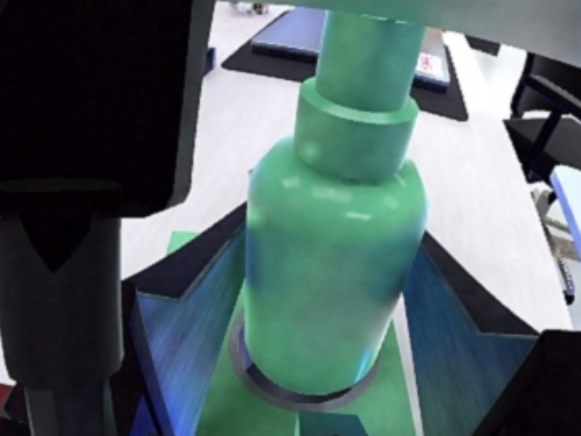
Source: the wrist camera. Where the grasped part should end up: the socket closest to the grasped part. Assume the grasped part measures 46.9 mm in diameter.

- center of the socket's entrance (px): (304, 344)
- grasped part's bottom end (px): (311, 339)
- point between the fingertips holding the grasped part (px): (330, 226)
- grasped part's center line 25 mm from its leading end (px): (320, 292)
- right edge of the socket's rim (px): (370, 356)
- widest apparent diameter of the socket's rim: 133 px
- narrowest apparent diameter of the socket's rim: 108 px
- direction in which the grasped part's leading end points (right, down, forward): [-0.19, 0.70, 0.69]
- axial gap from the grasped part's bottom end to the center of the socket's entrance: 2.5 mm
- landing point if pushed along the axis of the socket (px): (310, 343)
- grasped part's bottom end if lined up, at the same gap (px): (305, 340)

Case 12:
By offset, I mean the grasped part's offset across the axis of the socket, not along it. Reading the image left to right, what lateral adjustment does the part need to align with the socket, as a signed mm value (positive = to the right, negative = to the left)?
-2.0 mm

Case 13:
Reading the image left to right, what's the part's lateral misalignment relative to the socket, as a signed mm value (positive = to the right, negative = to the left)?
+2.0 mm

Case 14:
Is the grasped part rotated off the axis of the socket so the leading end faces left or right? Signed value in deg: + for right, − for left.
0

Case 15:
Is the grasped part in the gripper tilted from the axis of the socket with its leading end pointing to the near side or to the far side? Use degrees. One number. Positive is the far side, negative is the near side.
0
